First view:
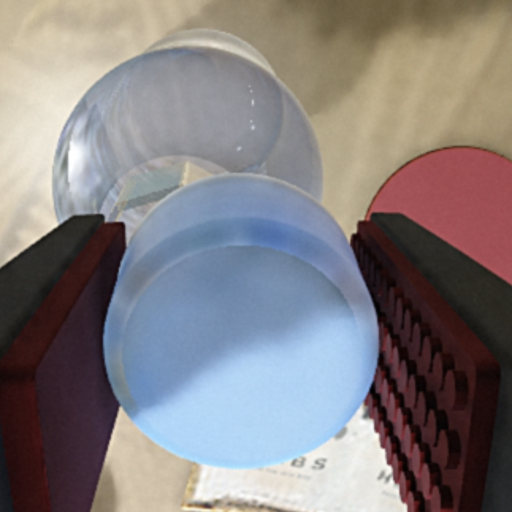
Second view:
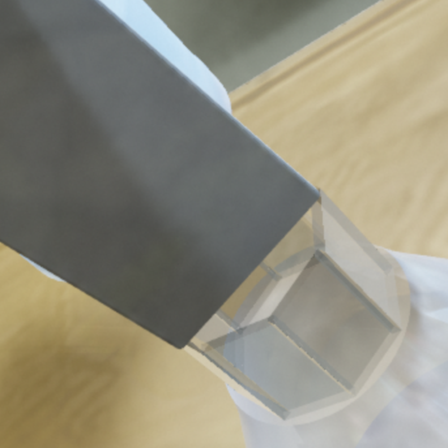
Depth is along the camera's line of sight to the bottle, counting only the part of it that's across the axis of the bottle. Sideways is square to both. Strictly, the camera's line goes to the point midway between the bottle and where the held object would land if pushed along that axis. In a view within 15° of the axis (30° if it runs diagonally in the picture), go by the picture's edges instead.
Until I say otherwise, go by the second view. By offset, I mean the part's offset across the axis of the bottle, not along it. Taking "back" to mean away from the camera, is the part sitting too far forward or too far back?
too far back
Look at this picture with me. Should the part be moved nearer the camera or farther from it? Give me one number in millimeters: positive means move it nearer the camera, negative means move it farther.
+9.7 mm
